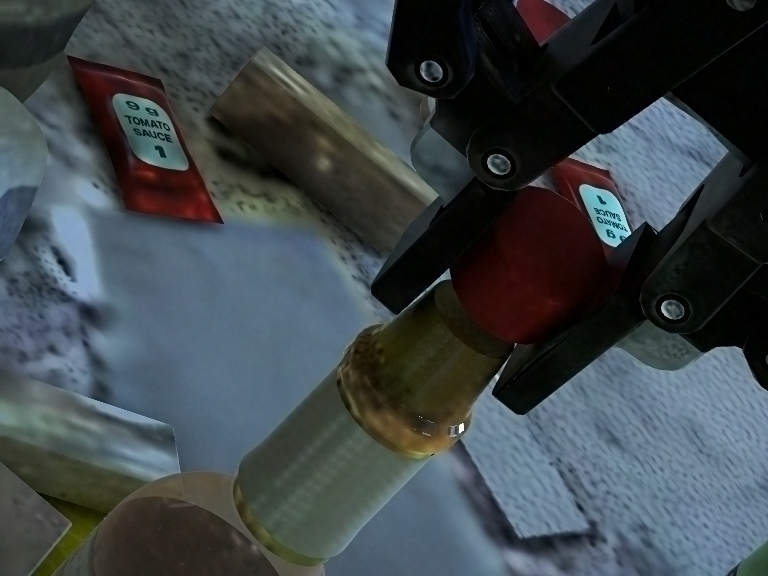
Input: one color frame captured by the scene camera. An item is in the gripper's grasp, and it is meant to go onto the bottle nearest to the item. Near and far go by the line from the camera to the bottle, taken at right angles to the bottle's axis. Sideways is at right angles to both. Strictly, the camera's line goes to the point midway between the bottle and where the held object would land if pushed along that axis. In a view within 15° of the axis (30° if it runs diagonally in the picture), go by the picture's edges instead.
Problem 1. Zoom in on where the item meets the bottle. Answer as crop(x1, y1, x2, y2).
crop(390, 160, 640, 410)
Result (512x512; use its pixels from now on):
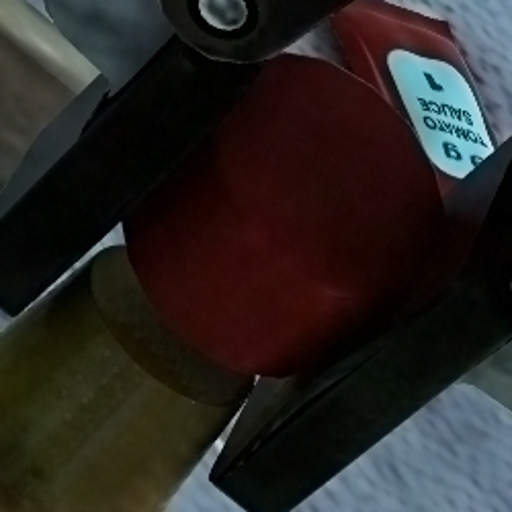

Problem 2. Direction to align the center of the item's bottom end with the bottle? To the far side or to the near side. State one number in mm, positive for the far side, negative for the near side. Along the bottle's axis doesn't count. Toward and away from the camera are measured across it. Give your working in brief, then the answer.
Leading end at (236, 257), bottle at (173, 324)
Gap along the axis ≈ 8.0 mm
Pushed straight on, it lands at (180, 315)
Its miss has a component of 11.2 px to the far side
Scale that way ≈ 5.73 px/mm
Offset = 11.2 / 5.73 = 2.0 mm
=> -2.0

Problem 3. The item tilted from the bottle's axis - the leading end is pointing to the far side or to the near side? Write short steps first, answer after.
If it were straight, the item would be seen about 61° from end-on
It's seen about 47° from end-on
Its top leans 61 - 47 = 14° to the near side, so its leading end points to the far side
=> far side
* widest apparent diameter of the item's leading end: 271 px
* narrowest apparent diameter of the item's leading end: 187 px
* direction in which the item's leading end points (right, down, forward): [-0.51, 0.48, 0.72]
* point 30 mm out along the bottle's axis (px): (392, 99)
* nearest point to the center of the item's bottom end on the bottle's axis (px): (230, 266)
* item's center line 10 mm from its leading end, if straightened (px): (308, 183)
